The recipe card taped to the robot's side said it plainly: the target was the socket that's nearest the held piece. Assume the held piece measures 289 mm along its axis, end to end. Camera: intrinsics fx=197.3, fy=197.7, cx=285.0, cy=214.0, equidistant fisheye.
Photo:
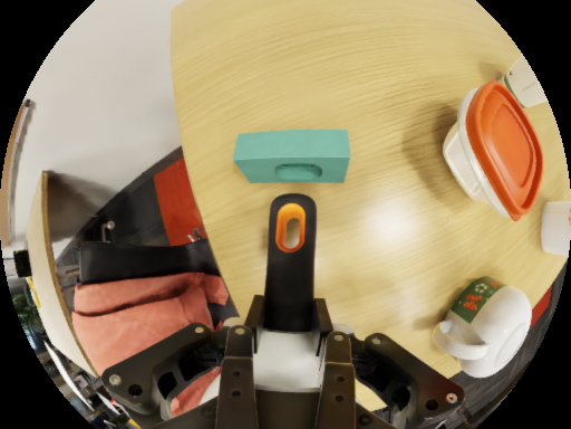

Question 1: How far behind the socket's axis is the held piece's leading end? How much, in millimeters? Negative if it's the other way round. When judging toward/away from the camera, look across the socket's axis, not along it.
11.0

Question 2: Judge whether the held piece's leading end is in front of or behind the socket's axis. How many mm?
Behind, 11.0 mm

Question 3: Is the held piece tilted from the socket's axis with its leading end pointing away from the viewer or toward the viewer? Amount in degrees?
Away, 1.0°

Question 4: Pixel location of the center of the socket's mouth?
(298, 172)

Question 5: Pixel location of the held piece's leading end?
(294, 196)

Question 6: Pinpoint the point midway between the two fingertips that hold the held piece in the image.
(288, 309)

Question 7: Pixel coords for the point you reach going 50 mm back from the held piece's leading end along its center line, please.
(291, 258)

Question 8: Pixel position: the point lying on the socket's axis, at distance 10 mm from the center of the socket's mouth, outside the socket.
(297, 183)

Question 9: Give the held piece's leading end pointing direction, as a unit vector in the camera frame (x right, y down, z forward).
[0.05, -0.95, 0.29]

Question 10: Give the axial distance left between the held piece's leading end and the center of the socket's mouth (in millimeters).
16.2 mm

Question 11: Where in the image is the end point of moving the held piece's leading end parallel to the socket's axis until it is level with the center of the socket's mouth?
(295, 178)
